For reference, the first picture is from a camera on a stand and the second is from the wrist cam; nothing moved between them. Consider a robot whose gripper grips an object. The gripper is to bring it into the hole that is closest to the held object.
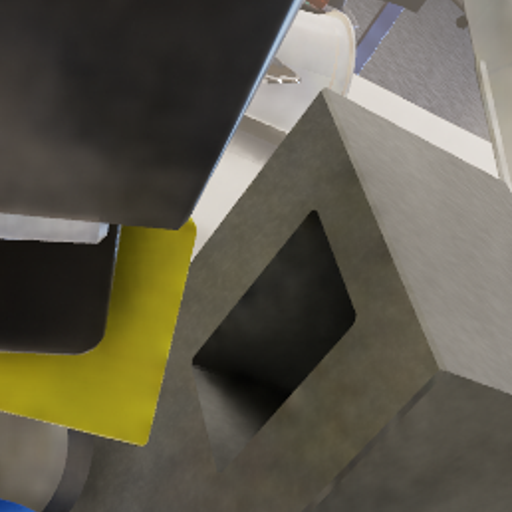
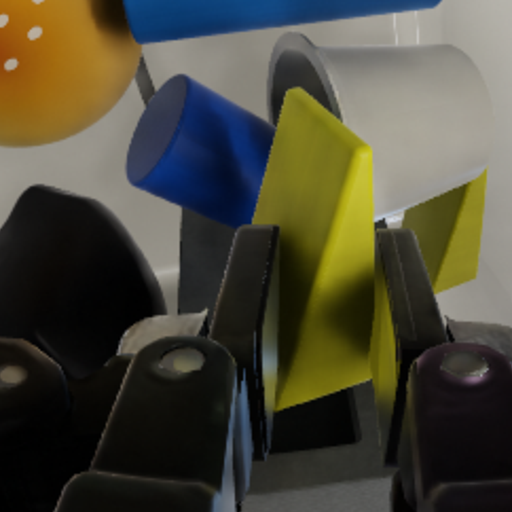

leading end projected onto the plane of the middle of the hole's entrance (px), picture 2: (303, 382)
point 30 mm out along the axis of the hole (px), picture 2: (285, 310)
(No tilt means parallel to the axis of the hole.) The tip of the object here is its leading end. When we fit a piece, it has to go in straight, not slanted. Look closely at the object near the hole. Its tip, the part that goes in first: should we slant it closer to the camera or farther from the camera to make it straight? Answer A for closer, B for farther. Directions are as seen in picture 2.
B
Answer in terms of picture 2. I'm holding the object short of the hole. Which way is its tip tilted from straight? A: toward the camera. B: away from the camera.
A
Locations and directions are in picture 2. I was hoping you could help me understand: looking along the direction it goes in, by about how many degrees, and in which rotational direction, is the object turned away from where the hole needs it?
16° counterclockwise
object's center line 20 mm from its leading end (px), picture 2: (285, 265)
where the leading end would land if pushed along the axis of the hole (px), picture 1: (264, 340)
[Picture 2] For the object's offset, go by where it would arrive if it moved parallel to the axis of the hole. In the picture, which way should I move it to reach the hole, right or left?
left
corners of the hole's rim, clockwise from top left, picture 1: (315, 205), (358, 319), (218, 476), (190, 361)
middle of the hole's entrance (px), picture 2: (300, 384)
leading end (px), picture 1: (156, 303)
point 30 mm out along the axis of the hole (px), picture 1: (54, 271)
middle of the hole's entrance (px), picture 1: (266, 342)
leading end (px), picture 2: (296, 346)
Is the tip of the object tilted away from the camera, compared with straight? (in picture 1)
No
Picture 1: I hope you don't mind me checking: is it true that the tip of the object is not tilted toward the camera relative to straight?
No
